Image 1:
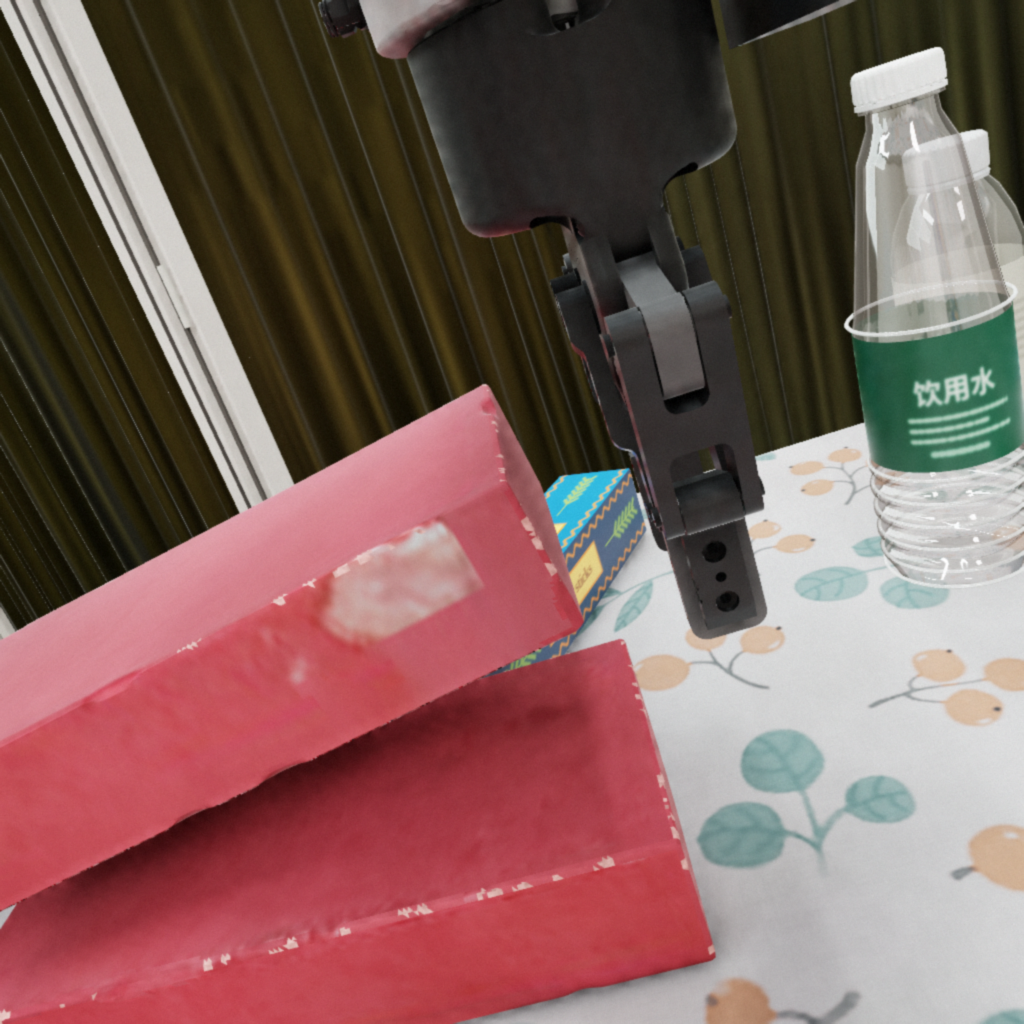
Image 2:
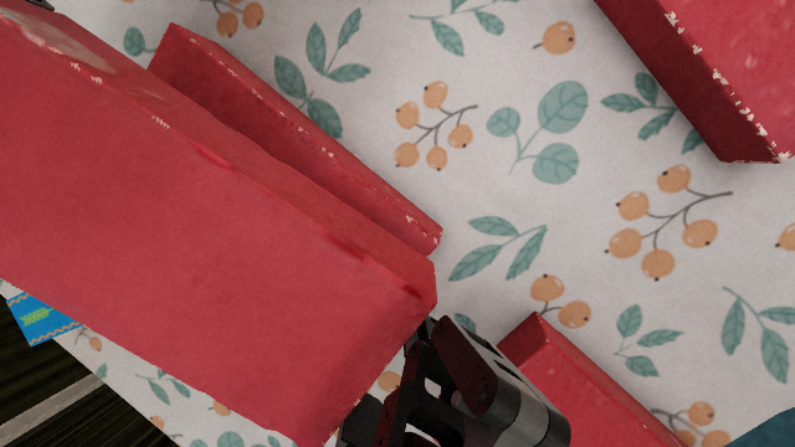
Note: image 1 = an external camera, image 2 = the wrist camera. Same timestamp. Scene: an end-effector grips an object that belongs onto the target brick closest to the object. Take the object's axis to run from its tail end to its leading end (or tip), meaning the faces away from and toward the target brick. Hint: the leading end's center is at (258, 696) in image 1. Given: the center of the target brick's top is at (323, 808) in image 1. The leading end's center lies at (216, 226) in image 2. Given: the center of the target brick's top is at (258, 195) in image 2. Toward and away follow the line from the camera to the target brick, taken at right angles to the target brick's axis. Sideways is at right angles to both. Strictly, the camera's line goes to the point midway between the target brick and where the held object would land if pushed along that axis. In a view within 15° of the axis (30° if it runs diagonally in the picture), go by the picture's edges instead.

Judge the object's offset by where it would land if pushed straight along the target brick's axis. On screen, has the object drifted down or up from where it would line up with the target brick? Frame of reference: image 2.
Down
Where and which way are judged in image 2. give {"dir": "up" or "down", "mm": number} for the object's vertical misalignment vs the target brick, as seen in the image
{"dir": "down", "mm": 14.0}
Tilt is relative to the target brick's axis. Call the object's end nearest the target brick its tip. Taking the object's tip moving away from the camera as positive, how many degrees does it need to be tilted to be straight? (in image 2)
-7°
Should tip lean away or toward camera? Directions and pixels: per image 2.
toward
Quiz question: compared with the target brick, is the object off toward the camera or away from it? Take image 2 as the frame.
Away from it
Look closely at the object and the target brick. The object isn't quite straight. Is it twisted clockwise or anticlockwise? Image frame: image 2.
anticlockwise
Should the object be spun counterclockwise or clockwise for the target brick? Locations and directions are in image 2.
Clockwise
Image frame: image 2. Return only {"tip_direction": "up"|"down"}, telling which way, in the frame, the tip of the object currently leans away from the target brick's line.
{"tip_direction": "up"}
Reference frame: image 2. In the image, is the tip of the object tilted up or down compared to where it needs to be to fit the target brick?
up
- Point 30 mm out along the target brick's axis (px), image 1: (289, 742)
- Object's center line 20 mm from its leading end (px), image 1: (225, 652)
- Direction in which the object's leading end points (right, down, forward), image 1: [0.46, 0.82, 0.35]
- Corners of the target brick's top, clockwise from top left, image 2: (169, 18), (440, 243), (340, 357), (103, 154)
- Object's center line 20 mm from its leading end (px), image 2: (194, 237)
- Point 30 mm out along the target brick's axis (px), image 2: (230, 199)
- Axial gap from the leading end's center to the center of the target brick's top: 43.9 mm
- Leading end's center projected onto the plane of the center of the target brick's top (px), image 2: (259, 215)
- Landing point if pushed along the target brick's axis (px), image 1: (307, 792)
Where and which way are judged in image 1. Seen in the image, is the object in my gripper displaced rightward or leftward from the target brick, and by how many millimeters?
Leftward, 2.2 mm
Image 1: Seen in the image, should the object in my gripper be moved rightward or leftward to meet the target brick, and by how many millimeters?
Rightward, 2.2 mm
